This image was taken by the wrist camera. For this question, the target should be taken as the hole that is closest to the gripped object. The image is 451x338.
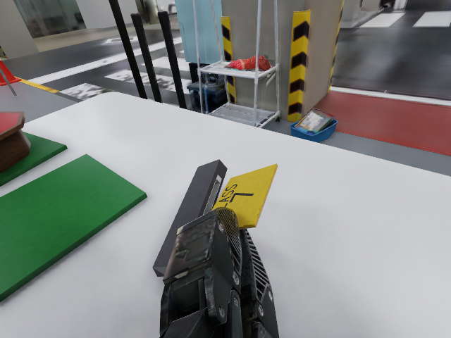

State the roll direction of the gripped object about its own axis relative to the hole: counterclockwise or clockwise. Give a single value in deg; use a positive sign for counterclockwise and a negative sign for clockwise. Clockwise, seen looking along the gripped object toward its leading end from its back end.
-13
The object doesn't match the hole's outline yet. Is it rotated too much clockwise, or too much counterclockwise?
It's rotated too much clockwise.
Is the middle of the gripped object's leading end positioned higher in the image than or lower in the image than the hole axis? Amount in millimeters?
Higher, 6 mm
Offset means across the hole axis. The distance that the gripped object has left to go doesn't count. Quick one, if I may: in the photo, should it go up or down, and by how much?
Down, 6 mm
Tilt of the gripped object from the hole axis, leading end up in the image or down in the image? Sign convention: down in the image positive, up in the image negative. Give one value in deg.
1
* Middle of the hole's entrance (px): (206, 213)
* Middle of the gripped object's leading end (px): (217, 203)
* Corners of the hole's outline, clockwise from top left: (216, 179), (220, 182), (194, 255), (189, 251)
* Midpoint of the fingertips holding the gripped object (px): (229, 217)
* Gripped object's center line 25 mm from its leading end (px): (240, 197)
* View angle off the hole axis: 48°
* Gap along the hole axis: 11 mm
